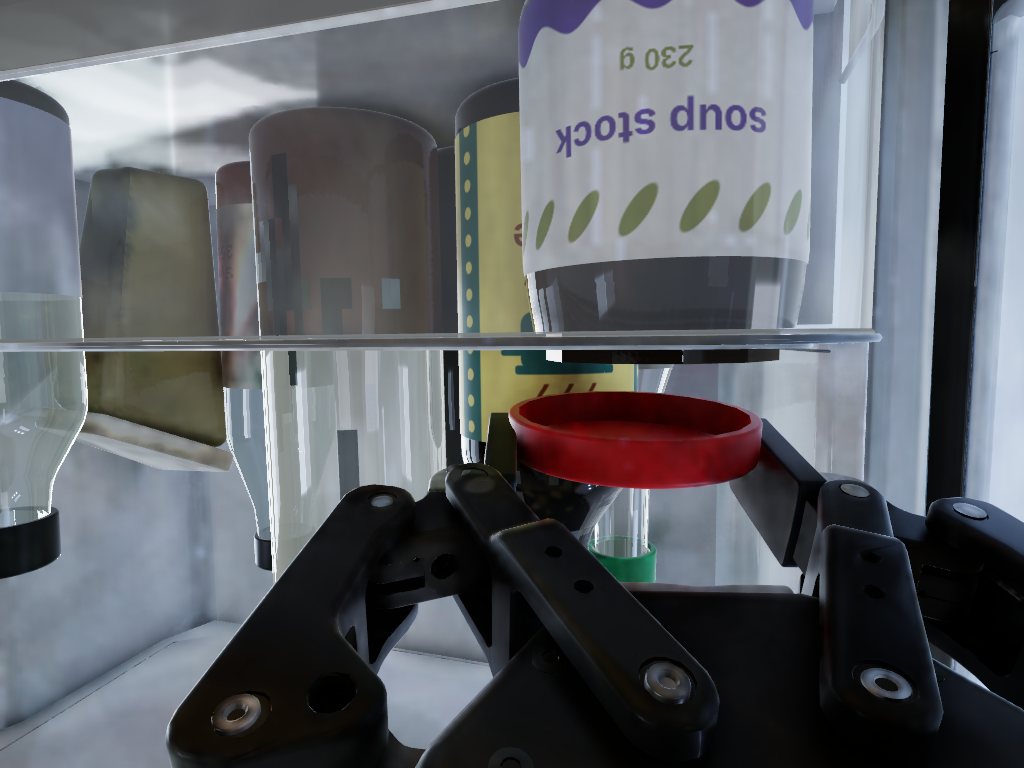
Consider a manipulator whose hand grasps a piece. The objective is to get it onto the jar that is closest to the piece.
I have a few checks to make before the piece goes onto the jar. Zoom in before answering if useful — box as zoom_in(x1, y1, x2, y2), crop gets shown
zoom_in(420, 268, 920, 768)
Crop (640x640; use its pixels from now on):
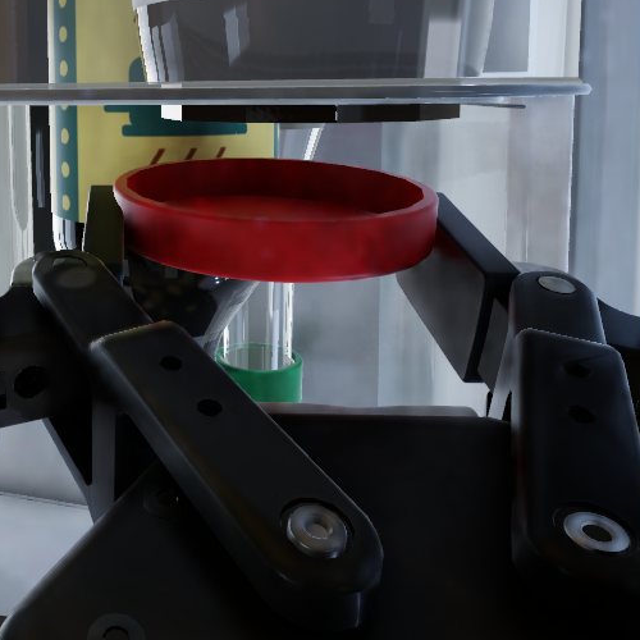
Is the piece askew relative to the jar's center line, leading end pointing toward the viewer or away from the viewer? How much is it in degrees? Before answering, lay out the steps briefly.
Leading end at (269, 183)
10 mm back along its center line: (268, 230)
If it were straight, that would be at (269, 231)
The difference has a component of 0.7 px away from the viewer
At about 0.9 px/mm, that's 0.7 / 0.9 = 0.8 mm
Its rear end leans asin(0.8 / 10) = 5° that way, so its leading end points toward the viewer
Answer: 5° toward
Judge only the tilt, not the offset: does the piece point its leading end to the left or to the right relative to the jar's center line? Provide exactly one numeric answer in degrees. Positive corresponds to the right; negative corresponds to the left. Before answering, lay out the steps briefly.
Leading end at (269, 183)
10 mm back along its center line: (268, 230)
If it were straight, that would be at (269, 231)
The difference has a component of 1.0 px to the left
At about 4.94 px/mm, that's 1.0 / 4.94 = 0.2 mm
Its rear end leans asin(0.2 / 10) = 1° that way, so its leading end points to the right
Answer: 1
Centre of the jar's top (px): (305, 117)
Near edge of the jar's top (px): (309, 124)
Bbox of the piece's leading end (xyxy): [113, 156, 437, 222]
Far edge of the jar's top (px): (302, 112)
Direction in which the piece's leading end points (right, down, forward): [0.00, -0.99, -0.16]
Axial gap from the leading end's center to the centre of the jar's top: 13.5 mm
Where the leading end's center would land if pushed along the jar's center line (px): (270, 117)
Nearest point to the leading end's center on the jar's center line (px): (304, 184)
